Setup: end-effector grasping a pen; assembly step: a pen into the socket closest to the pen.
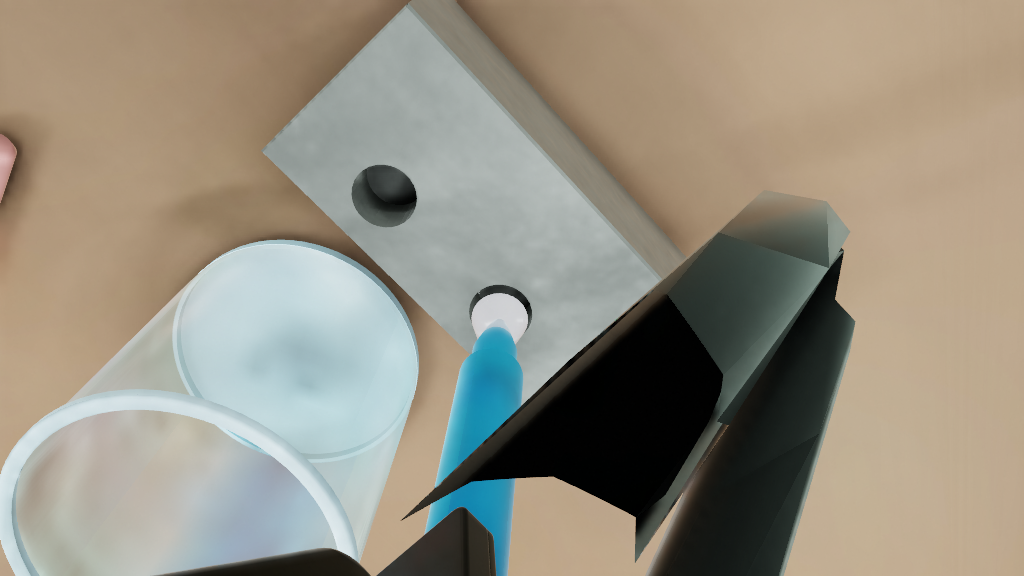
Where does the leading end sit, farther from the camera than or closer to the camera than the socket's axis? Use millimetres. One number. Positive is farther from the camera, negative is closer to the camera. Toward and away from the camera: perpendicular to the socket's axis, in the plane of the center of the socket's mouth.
0

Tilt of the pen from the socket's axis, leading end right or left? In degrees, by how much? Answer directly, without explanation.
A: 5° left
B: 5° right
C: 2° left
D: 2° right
C

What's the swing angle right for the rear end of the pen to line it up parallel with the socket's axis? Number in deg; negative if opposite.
-2

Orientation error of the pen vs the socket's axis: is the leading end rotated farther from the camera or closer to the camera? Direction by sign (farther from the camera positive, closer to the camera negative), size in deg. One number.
4

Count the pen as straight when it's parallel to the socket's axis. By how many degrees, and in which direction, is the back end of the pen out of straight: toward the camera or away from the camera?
4°, toward the camera

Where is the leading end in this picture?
(500, 316)

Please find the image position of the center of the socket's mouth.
(500, 313)

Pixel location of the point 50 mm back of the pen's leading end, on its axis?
(486, 409)

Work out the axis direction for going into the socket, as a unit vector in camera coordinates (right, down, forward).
[0.10, -0.43, 0.90]

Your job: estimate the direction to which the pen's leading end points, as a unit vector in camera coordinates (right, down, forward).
[0.05, -0.38, 0.92]

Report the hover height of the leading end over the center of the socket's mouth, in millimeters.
2 mm

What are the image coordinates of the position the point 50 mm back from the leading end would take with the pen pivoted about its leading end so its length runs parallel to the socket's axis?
(475, 419)

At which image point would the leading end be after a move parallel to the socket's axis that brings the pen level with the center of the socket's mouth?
(501, 312)
